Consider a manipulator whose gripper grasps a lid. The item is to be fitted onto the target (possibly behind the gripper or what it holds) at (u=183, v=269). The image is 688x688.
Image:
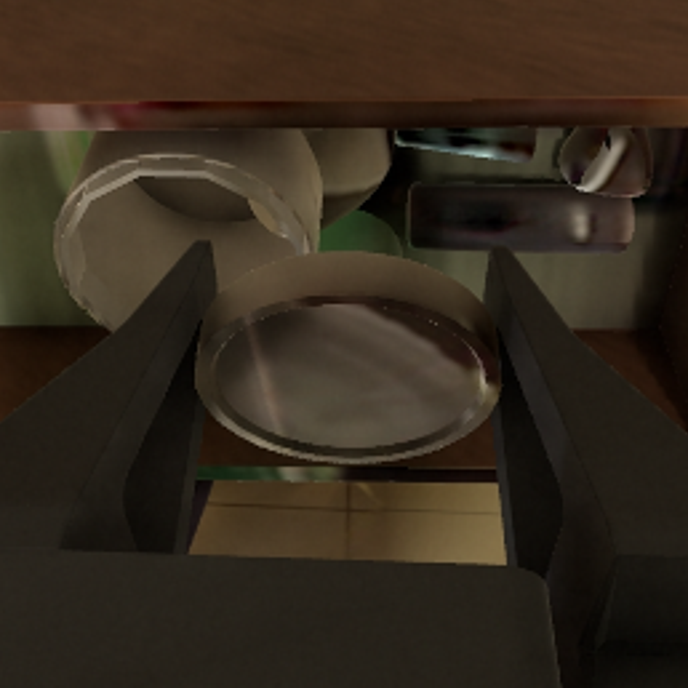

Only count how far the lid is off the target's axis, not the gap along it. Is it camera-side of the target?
No.
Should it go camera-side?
Yes.
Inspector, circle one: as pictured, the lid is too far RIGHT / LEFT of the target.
Right
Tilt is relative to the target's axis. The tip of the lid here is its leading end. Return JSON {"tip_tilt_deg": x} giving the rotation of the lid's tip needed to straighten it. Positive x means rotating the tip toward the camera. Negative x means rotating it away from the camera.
{"tip_tilt_deg": -10}
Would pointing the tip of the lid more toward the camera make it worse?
Yes
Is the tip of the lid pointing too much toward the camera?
Yes
